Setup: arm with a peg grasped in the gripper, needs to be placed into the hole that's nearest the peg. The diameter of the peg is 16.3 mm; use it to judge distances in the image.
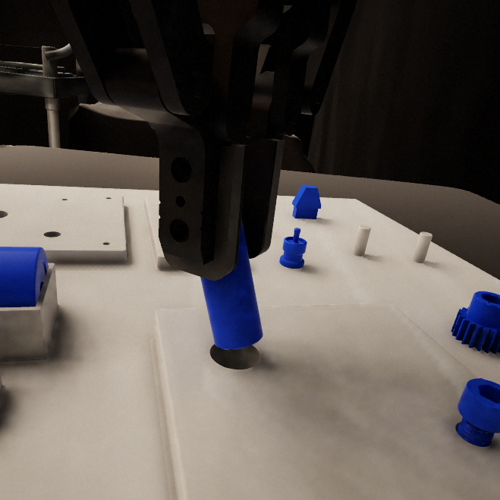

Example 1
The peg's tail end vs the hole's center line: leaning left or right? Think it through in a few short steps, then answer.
Leading end at (238, 339)
20 mm back along its center line: (227, 281)
If it were straight, that would be at (246, 285)
The difference has a component of 19.3 px left
At about 3.17 px/mm, that's 19.3 / 3.17 = 6.1 mm
Its tail end leans asin(6.1 / 20) = 18° that way, so its leading end points right
Final answer: Left
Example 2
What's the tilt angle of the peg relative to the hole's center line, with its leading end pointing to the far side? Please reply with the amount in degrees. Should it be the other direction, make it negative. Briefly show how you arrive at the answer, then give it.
If it were straight, the peg would be seen about 57° from end-on
It's seen about 68° from end-on
Its tail end leans 68 - 57 = 11° to the far side, so its leading end points to the near side
Final answer: -11
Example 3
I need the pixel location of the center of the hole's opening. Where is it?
(235, 353)
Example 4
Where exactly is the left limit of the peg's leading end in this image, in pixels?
(214, 343)
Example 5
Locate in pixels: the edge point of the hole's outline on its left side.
(210, 349)
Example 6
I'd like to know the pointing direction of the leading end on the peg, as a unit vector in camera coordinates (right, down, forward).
[0.19, 0.96, 0.22]
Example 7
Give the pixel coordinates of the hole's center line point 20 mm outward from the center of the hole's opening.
(242, 301)
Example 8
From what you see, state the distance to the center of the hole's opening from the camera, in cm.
14.7 cm
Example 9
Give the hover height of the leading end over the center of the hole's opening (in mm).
5.7
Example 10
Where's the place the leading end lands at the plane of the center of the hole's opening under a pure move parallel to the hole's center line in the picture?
(237, 353)
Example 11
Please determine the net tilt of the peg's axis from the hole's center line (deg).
20
